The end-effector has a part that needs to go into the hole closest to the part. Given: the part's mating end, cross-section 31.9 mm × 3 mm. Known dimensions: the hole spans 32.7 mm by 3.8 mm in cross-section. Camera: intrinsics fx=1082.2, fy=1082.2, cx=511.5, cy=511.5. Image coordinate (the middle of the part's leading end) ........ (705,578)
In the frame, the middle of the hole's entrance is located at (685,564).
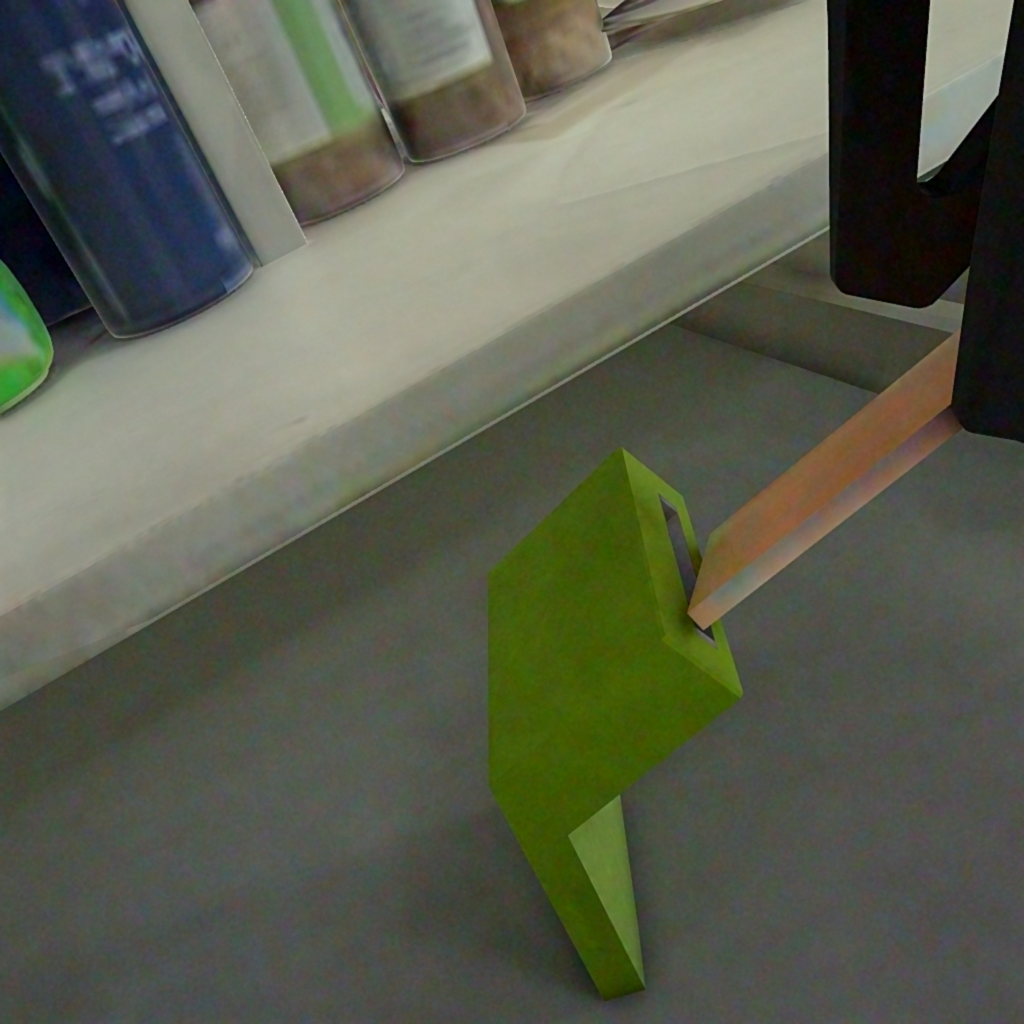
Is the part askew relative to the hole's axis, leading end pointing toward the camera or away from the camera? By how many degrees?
0°

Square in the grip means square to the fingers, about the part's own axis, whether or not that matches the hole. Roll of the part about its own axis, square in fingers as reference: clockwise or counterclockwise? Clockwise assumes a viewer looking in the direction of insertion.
Clockwise

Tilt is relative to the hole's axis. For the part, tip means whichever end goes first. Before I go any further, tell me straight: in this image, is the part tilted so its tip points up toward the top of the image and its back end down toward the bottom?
Yes

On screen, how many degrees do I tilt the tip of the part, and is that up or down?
2°, down

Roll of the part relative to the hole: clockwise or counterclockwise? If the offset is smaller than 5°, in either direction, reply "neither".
Clockwise

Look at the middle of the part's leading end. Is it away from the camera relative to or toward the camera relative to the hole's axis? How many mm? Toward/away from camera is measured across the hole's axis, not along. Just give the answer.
Toward, 4 mm

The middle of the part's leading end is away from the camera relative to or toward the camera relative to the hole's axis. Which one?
Toward

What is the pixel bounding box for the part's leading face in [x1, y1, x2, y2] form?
[687, 535, 721, 630]

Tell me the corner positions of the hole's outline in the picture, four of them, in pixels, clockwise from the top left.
(660,498), (677,512), (714,641), (694,626)

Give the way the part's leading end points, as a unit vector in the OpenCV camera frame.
[-0.68, 0.62, 0.38]

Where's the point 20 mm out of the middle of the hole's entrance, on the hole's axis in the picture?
(790,471)

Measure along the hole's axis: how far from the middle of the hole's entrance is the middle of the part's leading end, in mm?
2 mm

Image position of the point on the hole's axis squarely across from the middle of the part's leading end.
(695,554)

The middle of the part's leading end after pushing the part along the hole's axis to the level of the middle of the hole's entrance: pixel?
(694,587)
